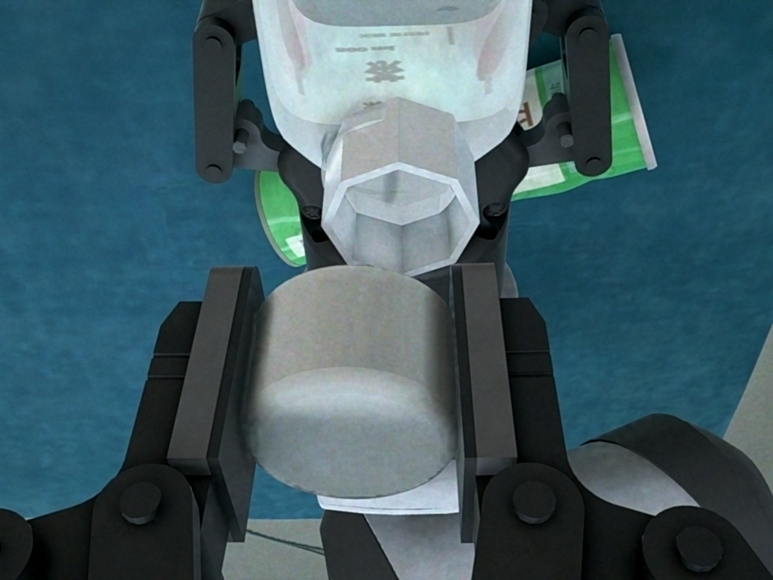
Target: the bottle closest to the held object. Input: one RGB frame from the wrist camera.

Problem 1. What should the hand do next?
Shift the held object 6.7 mm right and 7.4 mm towards the camera. Then slide it straight on.
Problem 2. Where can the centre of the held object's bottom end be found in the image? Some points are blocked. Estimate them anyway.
[356, 335]
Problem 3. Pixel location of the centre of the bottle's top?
[400, 224]
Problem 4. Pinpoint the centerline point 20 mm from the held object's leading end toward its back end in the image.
[350, 440]
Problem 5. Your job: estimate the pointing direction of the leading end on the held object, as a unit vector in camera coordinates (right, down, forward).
[0.02, -0.73, 0.69]
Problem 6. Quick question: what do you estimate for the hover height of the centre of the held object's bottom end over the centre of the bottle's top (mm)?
18.2 mm
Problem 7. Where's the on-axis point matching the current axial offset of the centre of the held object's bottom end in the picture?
[399, 305]
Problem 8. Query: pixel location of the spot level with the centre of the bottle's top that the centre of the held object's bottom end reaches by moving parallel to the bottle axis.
[360, 255]
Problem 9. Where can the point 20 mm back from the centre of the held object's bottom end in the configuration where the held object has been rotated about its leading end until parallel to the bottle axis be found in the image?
[351, 441]
